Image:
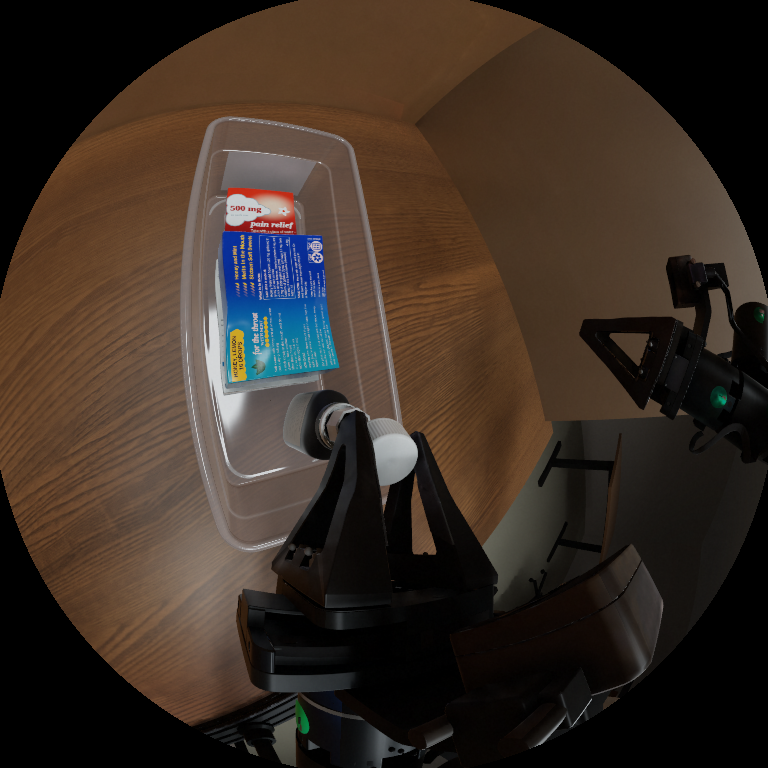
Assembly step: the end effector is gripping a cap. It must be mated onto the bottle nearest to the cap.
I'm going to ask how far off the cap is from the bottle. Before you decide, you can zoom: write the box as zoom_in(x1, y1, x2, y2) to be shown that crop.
zoom_in(320, 380, 430, 490)
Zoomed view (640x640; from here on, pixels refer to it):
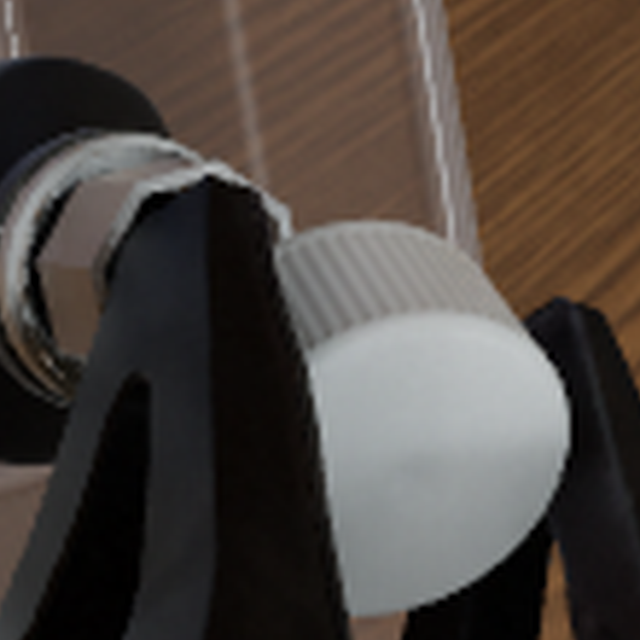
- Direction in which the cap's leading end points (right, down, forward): [-0.32, -0.32, 0.89]
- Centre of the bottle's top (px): (201, 284)
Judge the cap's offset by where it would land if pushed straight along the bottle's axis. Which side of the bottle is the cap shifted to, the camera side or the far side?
The far side, 1.7 mm.
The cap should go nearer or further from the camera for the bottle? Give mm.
Nearer, 1.7 mm.
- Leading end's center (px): (341, 374)
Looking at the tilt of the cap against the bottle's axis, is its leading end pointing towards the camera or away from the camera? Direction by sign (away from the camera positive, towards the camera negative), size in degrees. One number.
10
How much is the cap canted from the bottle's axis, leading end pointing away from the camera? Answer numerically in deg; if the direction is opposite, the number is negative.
10
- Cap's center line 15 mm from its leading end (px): (400, 472)
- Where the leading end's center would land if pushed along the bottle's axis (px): (206, 348)
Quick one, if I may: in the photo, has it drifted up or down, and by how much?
Down, 6.1 mm
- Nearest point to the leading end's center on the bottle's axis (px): (336, 301)
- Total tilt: 28°
